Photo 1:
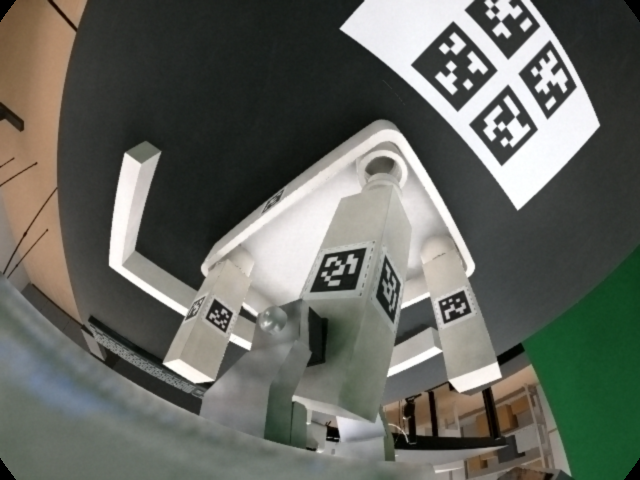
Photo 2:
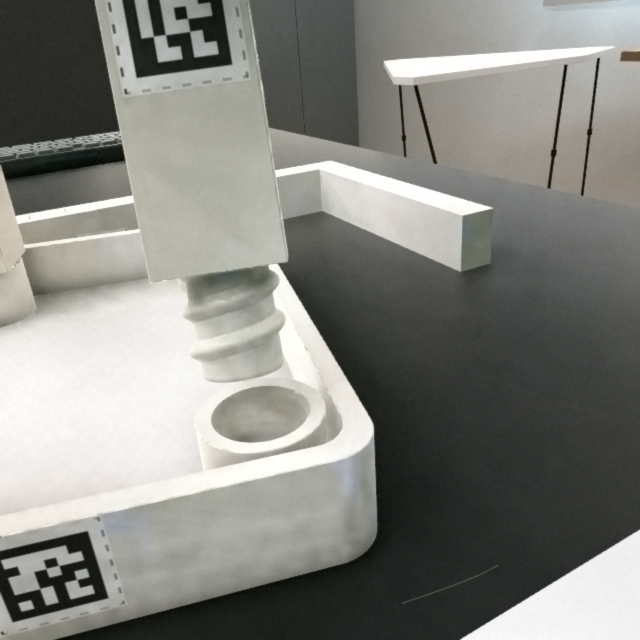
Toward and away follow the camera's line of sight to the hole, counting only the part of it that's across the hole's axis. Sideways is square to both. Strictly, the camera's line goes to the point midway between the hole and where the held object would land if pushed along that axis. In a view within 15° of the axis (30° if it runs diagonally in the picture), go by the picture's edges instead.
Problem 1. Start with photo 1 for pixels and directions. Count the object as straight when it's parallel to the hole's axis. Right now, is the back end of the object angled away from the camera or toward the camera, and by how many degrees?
Away from the camera, 6.0 degrees
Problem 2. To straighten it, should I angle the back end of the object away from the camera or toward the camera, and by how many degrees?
Toward the camera, 6.0 degrees
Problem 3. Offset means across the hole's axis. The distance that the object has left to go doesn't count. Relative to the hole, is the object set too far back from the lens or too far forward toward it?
Too far back from the lens, 3 mm.
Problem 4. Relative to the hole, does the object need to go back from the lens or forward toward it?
Forward toward the lens, 3 mm.
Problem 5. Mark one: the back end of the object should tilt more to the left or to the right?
right
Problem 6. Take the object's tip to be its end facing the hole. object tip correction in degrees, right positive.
-15.8
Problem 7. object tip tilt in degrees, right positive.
15.8
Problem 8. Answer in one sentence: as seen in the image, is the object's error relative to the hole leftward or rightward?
Its error is leftward.
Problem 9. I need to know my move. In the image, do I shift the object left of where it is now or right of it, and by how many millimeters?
Right of it, 2 mm
